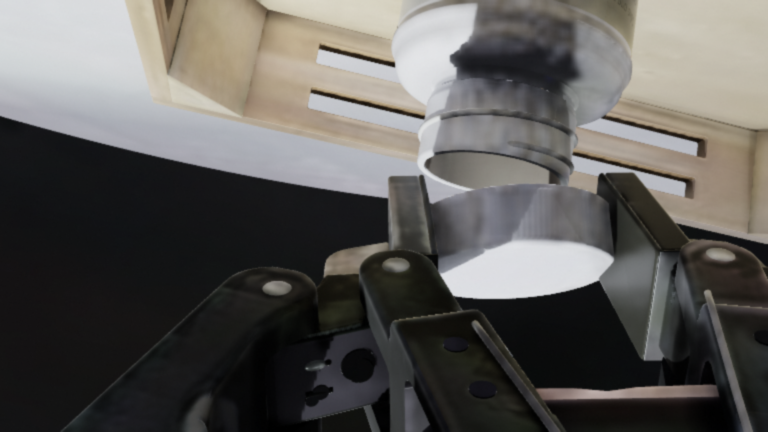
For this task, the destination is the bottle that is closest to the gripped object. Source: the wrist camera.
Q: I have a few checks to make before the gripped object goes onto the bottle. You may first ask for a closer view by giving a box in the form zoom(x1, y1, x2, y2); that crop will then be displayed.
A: zoom(350, 0, 710, 360)
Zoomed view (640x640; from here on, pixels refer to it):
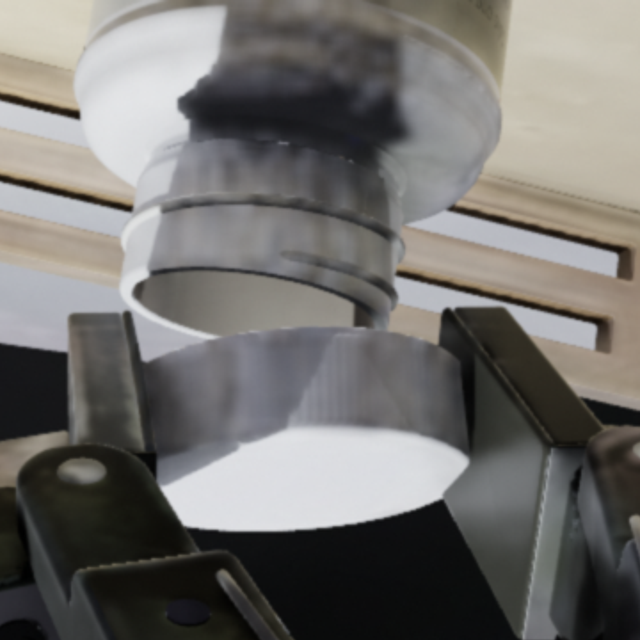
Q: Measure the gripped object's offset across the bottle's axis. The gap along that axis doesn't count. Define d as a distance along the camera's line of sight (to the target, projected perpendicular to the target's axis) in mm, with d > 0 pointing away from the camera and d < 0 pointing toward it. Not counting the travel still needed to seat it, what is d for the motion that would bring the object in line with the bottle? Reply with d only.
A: 17.5
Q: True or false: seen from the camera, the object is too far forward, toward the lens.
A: True
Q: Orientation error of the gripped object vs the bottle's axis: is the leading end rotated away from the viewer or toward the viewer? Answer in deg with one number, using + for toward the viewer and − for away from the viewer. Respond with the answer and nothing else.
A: -7
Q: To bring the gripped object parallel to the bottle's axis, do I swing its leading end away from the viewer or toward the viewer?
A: Toward
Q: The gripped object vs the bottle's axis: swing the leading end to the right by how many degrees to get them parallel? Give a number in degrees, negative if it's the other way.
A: +12
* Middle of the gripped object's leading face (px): (285, 392)
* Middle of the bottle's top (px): (251, 312)
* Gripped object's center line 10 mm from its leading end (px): (292, 475)
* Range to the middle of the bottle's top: 19.3 cm
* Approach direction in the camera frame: [0.18, -0.96, 0.22]
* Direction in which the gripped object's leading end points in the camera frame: [-0.03, -0.94, 0.35]
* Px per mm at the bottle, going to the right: 7.8
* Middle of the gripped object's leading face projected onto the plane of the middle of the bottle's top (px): (302, 276)
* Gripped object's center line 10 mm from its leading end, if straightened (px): (272, 476)
